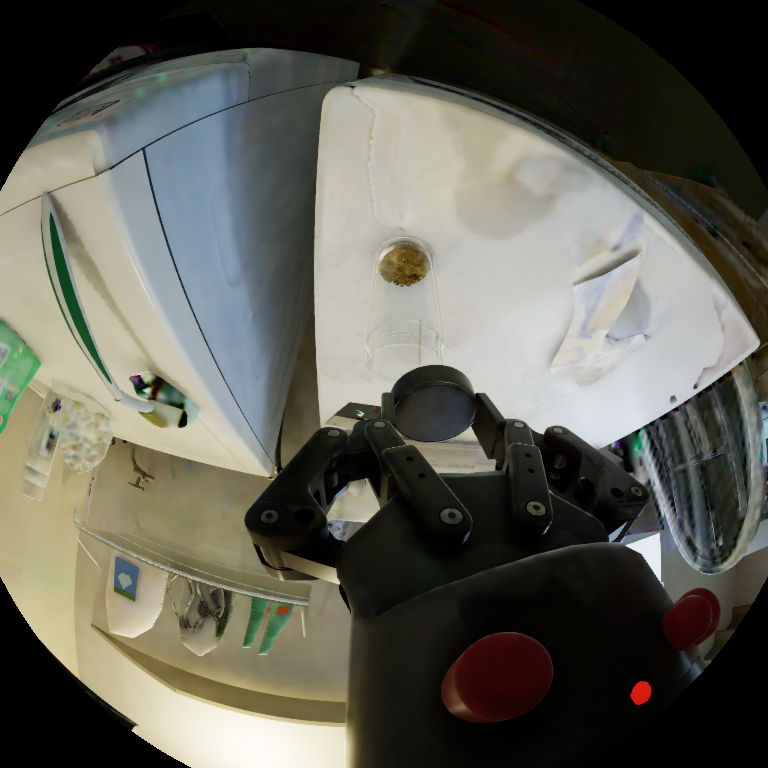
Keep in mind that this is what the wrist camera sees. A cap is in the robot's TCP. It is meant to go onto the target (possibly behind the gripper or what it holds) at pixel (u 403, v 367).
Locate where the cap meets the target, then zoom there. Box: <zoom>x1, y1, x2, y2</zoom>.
<zoom>330, 280, 560, 510</zoom>
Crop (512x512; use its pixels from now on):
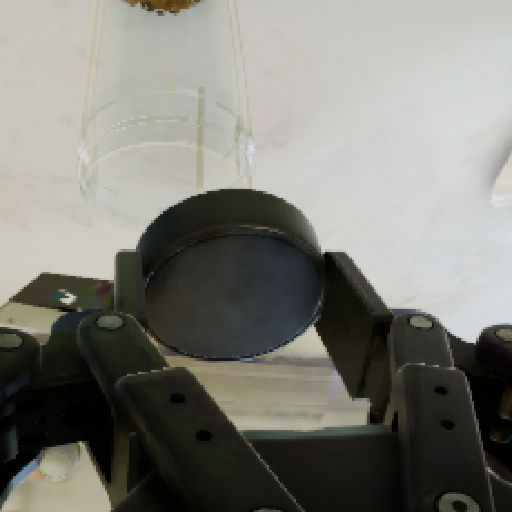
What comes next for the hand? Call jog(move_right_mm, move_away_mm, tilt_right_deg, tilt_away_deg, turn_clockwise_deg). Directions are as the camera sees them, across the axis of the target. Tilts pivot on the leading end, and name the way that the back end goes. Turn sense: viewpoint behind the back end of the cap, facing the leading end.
jog(-16.4, -14.3, -5, 19, 0)
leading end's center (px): (227, 263)
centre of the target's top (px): (164, 193)
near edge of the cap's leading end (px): (227, 187)
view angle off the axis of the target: 56°
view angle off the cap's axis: 44°
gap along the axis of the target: 12.7 mm
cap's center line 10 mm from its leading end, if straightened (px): (227, 297)
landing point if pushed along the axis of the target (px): (226, 222)
